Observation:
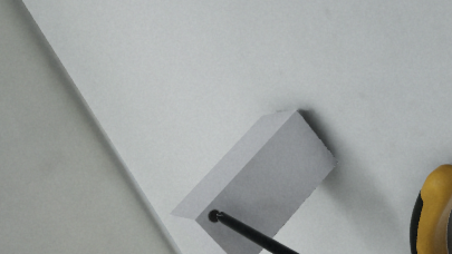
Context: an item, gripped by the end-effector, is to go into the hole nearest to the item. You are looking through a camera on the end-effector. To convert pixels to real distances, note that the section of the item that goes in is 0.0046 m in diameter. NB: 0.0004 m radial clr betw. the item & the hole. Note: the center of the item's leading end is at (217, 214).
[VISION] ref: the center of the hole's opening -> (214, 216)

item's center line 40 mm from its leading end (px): (267, 243)
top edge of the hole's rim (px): (215, 209)
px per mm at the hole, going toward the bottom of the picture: 2.3
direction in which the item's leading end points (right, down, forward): [-0.46, -0.24, 0.86]
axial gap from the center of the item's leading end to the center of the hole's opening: 10 mm
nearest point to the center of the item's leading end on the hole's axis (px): (224, 217)
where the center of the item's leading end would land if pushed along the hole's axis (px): (208, 213)

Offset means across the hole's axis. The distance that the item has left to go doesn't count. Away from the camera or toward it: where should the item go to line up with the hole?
Away from it

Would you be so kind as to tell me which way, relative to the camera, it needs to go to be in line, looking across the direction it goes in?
Away from the camera

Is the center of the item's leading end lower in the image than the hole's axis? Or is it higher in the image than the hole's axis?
higher

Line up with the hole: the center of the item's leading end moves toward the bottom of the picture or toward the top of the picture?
down

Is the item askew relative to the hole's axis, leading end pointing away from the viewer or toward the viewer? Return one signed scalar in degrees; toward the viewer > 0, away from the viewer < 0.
5

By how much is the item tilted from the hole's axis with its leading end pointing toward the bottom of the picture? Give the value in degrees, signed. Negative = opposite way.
-10
